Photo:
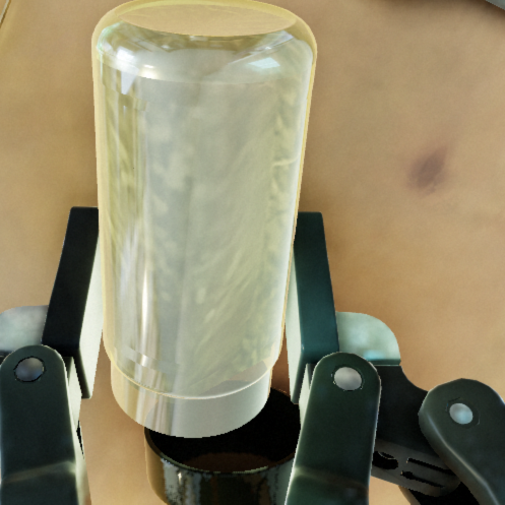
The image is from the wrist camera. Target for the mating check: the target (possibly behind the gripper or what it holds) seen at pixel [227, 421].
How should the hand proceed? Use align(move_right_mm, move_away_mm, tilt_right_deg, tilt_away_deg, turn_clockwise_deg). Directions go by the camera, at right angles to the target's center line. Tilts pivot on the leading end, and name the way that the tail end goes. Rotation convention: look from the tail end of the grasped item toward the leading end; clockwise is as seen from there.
align(8.9, 3.9, -4, 13, 0)
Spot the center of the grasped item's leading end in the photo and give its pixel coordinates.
(191, 376)
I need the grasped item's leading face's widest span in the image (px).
159
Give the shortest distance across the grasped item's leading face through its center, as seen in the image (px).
110
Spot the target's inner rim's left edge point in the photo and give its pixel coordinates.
(148, 423)
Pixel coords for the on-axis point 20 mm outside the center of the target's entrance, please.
(225, 352)
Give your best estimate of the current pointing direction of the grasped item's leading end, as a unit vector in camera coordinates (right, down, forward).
[-0.04, 0.88, 0.48]
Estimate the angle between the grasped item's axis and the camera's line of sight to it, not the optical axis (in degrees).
48
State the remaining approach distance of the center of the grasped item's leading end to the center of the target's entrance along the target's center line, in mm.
16 mm
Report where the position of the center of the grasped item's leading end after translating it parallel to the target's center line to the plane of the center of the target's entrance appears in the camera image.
(193, 431)
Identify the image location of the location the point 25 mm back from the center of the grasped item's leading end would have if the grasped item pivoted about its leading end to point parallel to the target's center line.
(187, 284)
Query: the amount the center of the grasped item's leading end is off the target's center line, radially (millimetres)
10
